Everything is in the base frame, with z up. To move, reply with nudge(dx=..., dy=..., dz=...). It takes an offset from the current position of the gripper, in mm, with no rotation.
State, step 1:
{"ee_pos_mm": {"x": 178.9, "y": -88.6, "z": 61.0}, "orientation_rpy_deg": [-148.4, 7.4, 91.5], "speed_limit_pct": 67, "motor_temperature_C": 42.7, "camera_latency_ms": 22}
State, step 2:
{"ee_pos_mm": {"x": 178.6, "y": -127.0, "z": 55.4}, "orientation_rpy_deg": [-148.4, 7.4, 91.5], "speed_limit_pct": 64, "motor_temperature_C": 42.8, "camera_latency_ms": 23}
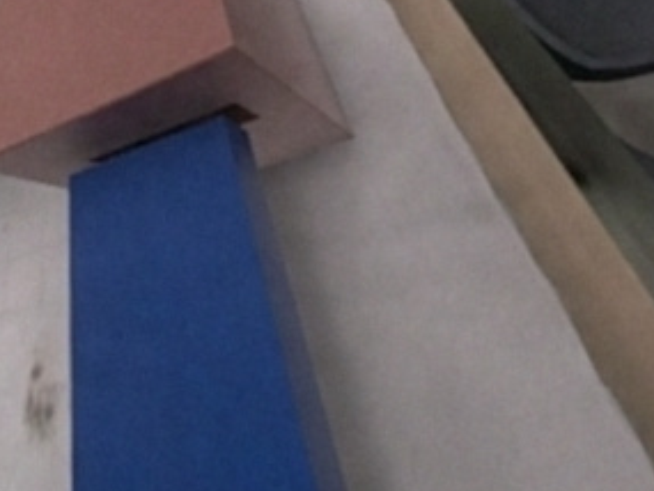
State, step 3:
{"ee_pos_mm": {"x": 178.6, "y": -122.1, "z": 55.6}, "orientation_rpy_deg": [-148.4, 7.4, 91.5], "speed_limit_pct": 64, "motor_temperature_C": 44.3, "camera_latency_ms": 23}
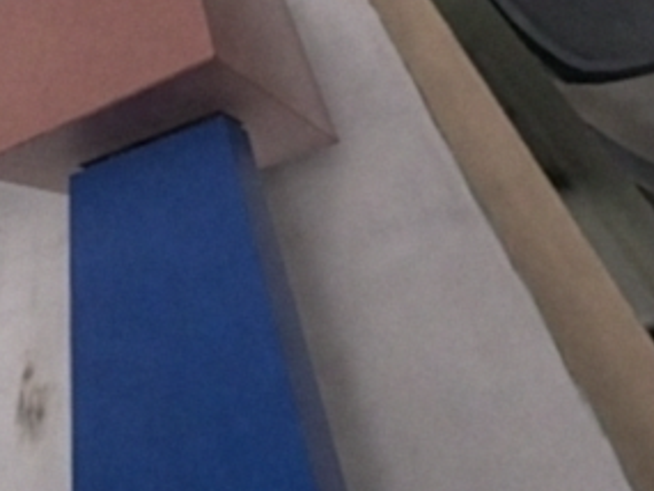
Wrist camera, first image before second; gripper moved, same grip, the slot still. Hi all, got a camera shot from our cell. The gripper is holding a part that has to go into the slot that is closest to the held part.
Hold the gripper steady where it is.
nudge(dx=0.0, dy=0.0, dz=0.0)

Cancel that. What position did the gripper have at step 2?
{"x": 178.6, "y": -127.0, "z": 55.4}

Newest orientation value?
[-148.4, 7.4, 91.5]
